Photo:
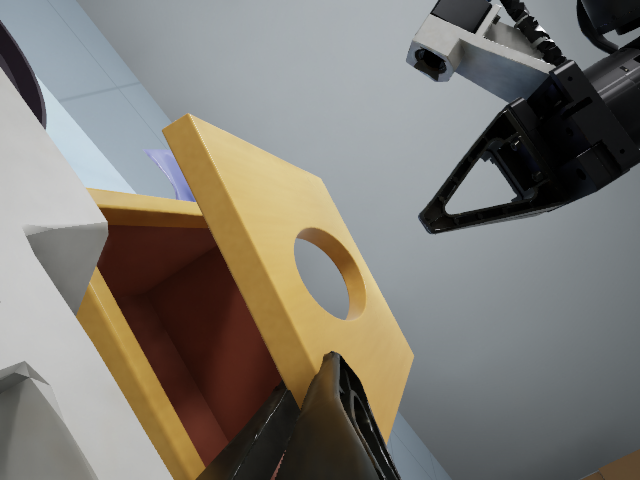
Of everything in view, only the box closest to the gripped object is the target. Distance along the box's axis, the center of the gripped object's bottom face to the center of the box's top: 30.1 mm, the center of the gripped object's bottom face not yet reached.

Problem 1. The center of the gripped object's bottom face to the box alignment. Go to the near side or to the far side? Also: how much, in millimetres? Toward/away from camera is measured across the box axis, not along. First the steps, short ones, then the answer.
Leading end at (316, 284), box at (254, 324)
Gap along the axis ≈ 30.1 mm
Pushed straight on, it lands at (254, 323)
Its miss has a component of 0.1 px to the far side
Scale that way ≈ 1.01 px/mm
Offset = 0.1 / 1.01 = 0.1 mm
So: near side, 0.1 mm

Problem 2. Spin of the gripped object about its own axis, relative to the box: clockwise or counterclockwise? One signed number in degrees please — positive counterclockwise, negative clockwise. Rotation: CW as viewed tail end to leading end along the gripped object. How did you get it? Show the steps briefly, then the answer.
Across its leading end, its midline runs from (257, 167) to (380, 408)
Matched to the box, that would run from (256, 167) to (380, 407)
So it's rolled about 0°
So: 0

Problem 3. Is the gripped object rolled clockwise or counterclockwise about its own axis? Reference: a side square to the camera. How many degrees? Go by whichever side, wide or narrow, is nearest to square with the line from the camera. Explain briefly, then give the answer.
Across its leading end, its midline runs from (257, 167) to (380, 408)
Square to the camera, that would run from (255, 167) to (380, 406)
So it's rolled about 2° clockwise
So: clockwise, 2°

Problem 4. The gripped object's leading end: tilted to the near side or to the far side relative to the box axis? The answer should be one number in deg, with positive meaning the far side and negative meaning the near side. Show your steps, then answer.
If it were straight, the gripped object would be seen about 75° from end-on
It's seen about 75° from end-on
Its tail end leans 75 - 75 = 0°
So: 0

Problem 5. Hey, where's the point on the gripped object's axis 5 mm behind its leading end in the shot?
(328, 278)

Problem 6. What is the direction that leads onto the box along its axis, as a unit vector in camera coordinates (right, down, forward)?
[-0.82, 0.53, 0.21]

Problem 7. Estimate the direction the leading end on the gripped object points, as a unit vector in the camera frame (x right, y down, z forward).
[-0.86, 0.47, 0.21]

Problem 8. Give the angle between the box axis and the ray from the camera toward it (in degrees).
67°

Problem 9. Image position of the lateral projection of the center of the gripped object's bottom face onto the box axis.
(317, 285)
